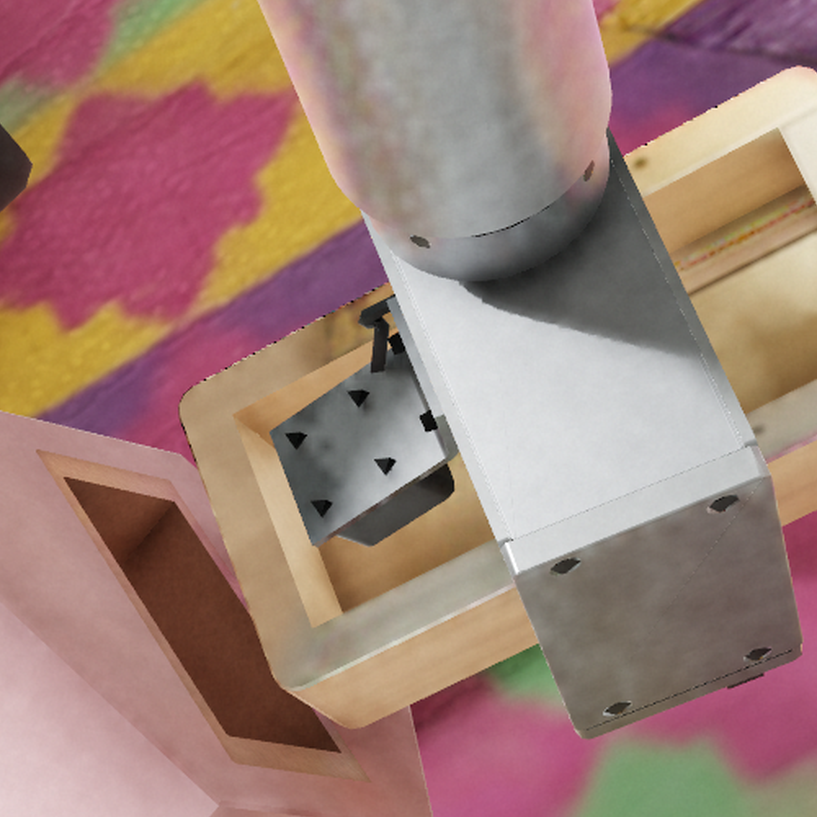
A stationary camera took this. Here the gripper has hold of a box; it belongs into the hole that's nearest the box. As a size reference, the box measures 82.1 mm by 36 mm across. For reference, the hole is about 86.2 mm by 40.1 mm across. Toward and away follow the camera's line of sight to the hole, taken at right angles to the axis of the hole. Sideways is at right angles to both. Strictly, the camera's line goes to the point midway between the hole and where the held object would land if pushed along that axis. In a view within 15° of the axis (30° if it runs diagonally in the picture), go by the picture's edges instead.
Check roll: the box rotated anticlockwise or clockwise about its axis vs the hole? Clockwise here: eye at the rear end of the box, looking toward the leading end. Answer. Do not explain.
anticlockwise
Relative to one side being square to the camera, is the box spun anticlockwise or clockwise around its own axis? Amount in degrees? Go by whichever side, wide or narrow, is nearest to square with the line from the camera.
clockwise, 26°
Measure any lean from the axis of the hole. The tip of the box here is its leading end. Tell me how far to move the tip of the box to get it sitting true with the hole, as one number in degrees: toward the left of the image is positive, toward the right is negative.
-22°
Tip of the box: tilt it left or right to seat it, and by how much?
Right by 22°
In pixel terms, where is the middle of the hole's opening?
[199, 612]
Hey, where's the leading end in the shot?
[255, 566]
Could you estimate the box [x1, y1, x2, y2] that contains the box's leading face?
[172, 404, 337, 729]
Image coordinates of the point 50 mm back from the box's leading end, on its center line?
[443, 470]
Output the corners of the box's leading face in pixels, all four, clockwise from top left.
[172, 404], [234, 452], [337, 729], [277, 690]
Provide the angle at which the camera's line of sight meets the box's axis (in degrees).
75°
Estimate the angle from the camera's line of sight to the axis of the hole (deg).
66°
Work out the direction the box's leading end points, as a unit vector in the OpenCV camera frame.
[-0.84, 0.44, 0.32]
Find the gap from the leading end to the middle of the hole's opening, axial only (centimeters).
1.83 cm
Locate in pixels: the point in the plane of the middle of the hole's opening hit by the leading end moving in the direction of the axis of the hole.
[209, 620]
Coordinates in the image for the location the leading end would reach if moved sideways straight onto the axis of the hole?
[244, 557]
